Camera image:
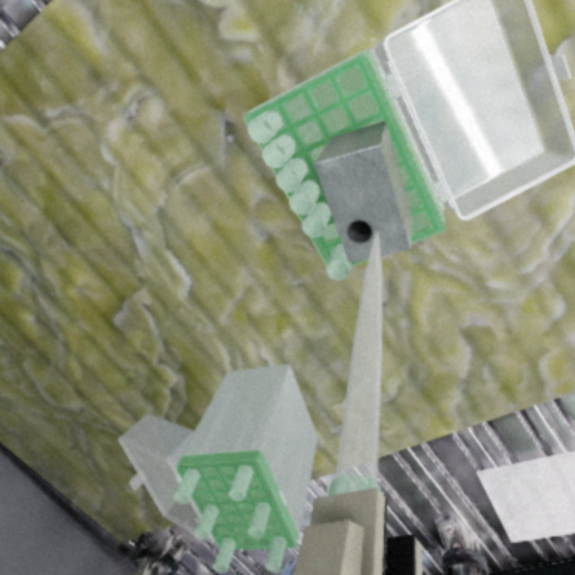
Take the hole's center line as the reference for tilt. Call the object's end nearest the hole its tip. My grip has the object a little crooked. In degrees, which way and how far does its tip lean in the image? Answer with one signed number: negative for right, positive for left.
2°
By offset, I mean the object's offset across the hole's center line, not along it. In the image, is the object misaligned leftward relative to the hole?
No
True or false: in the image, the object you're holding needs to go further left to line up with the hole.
True
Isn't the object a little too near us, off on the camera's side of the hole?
Yes
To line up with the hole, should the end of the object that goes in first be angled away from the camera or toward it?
away
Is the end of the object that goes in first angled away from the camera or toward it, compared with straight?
toward
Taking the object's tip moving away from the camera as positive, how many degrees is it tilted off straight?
-6°
